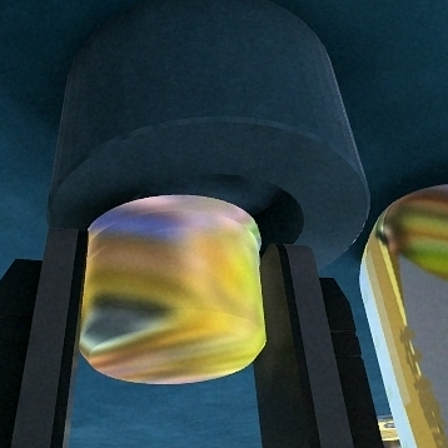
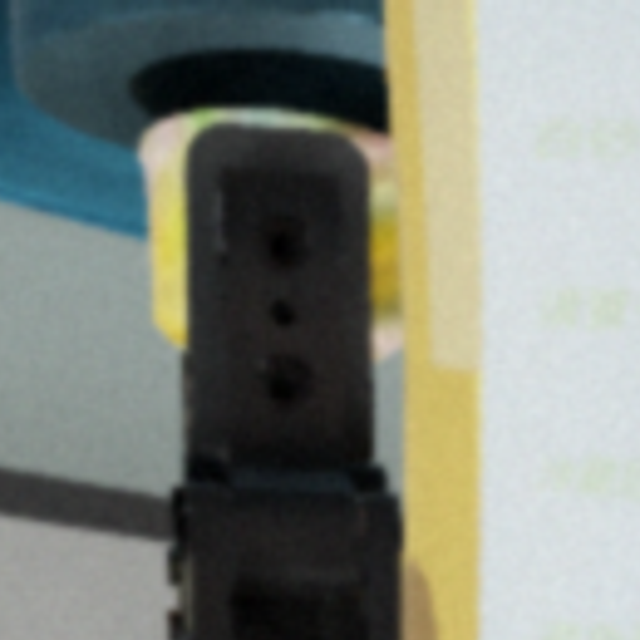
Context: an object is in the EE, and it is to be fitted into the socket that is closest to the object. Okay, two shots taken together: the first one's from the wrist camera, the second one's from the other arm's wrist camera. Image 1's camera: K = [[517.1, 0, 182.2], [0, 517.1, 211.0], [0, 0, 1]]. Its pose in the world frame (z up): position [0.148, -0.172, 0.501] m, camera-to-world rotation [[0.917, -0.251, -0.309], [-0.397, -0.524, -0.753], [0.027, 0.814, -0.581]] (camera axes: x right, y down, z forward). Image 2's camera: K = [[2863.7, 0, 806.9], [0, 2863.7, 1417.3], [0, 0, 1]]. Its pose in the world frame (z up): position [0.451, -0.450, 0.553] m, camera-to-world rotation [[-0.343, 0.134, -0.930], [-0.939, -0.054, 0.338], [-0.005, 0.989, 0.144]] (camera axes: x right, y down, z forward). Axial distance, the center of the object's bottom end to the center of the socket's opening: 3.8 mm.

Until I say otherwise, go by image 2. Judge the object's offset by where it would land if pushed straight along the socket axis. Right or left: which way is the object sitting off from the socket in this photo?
left

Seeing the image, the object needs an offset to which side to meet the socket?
The right

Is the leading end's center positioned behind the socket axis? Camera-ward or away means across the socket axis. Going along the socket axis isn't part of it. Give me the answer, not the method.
Yes
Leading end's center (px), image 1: (172, 243)
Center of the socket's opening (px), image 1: (207, 233)
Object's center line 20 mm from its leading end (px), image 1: (173, 339)
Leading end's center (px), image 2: (277, 149)
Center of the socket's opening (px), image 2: (287, 100)
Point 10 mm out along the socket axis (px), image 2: (289, 184)
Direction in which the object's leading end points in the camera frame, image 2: [-0.01, -0.99, -0.14]
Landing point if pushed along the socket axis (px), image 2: (276, 118)
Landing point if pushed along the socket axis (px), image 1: (171, 228)

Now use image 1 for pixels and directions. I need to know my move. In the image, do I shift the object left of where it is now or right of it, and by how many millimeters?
Right of it, 7 mm

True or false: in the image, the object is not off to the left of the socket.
False
